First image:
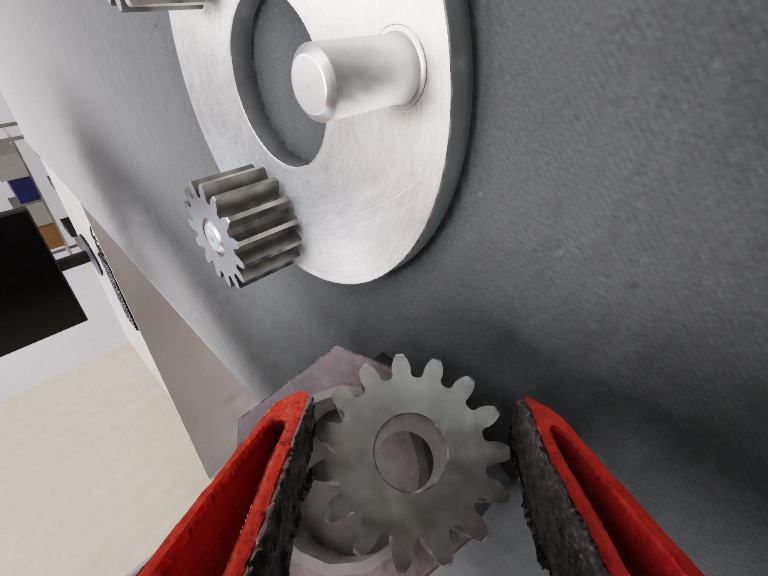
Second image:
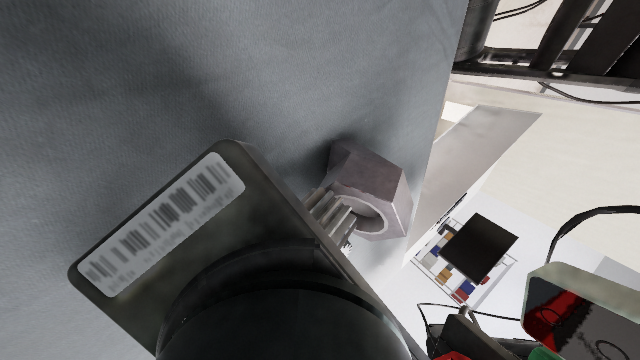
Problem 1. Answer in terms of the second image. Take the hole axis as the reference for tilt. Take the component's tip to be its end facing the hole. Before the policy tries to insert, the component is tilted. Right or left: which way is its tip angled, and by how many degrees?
Right, 11 degrees
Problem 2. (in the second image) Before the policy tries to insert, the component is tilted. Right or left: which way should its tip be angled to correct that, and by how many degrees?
Left, 11 degrees
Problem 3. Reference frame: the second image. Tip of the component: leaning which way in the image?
Right
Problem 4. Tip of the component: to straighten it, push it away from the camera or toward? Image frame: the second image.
Toward
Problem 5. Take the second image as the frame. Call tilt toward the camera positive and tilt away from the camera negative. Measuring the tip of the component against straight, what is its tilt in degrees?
-5°
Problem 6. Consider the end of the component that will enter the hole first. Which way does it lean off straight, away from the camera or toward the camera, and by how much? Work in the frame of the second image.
Away from the camera, 5°
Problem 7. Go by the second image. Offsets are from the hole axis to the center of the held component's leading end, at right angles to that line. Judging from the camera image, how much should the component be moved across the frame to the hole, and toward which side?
18.0 mm toward the right
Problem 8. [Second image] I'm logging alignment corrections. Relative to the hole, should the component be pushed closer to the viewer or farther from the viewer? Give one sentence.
It should be pushed farther from the viewer.
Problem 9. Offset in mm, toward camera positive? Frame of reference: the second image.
7.1 mm
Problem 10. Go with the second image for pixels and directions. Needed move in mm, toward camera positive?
-7.1 mm
